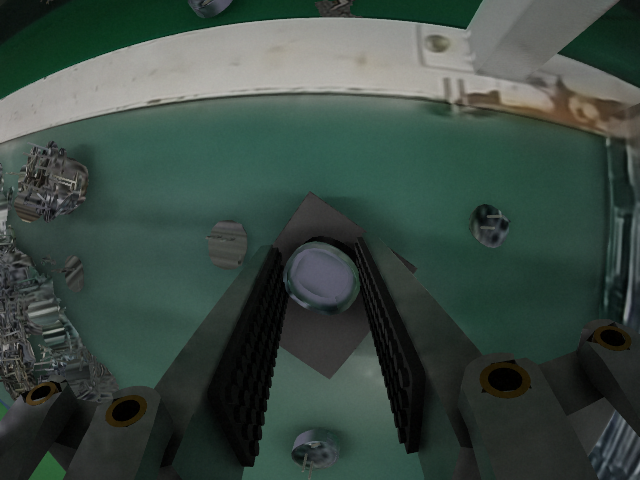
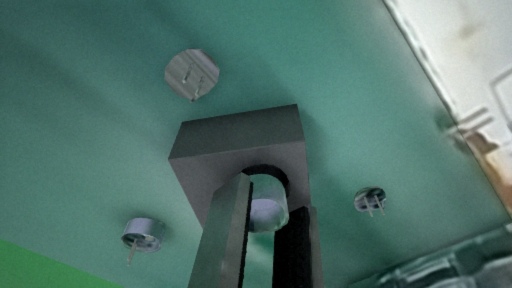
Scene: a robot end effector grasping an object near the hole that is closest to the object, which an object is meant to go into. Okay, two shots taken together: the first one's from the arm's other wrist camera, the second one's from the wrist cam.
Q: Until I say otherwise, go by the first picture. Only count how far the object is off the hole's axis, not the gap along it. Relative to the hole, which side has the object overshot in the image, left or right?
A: Left
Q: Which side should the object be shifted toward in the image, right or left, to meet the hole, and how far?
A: Right, 1.6 mm
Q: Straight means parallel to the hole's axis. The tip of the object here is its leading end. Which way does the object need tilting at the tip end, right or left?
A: Right
